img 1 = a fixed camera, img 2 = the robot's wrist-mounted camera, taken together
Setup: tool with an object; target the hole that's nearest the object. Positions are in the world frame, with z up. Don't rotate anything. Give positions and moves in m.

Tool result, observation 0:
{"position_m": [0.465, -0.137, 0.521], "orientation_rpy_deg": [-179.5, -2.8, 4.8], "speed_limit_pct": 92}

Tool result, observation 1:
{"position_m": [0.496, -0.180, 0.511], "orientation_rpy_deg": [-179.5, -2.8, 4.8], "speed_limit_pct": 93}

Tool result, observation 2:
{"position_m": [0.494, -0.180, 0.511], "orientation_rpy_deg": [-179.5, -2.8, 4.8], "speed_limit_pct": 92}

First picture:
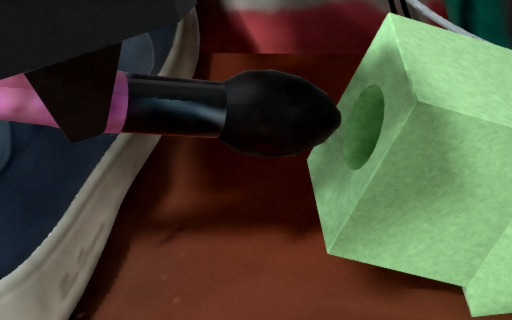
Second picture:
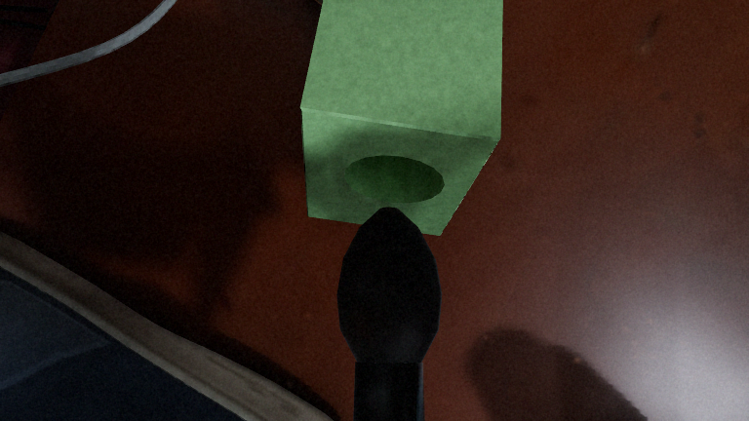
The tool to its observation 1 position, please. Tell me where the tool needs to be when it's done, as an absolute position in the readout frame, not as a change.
[0.496, -0.180, 0.511]
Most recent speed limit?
92%
